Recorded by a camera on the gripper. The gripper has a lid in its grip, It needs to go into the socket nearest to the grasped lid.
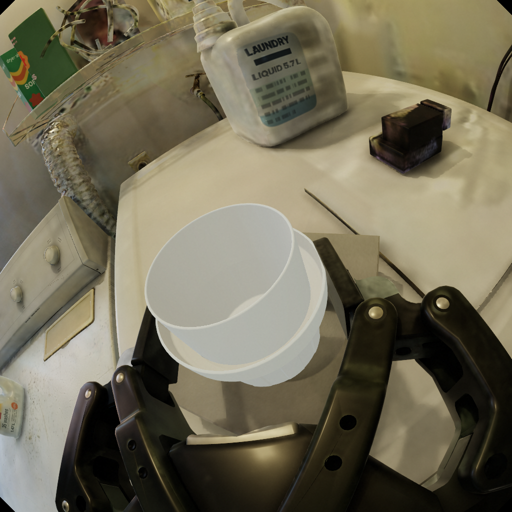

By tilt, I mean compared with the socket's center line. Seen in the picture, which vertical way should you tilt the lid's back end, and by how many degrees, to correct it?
Down, 7°
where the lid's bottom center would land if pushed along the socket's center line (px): (269, 338)
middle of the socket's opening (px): (287, 322)
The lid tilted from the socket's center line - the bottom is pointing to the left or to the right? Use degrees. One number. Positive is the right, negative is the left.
-1
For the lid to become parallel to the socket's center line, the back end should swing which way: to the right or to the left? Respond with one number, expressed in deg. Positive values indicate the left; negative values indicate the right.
1
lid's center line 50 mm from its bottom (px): (228, 280)
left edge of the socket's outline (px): (233, 329)
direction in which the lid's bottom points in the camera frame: [0.32, 0.67, 0.67]
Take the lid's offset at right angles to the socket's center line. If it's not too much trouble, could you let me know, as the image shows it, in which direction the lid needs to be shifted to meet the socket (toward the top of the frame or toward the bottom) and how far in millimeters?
Toward the top of the frame, 8.1 mm
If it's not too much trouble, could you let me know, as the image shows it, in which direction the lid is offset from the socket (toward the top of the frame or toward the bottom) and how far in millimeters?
Toward the bottom of the frame, 8.1 mm
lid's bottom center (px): (266, 335)
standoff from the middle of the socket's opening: 5.5 mm
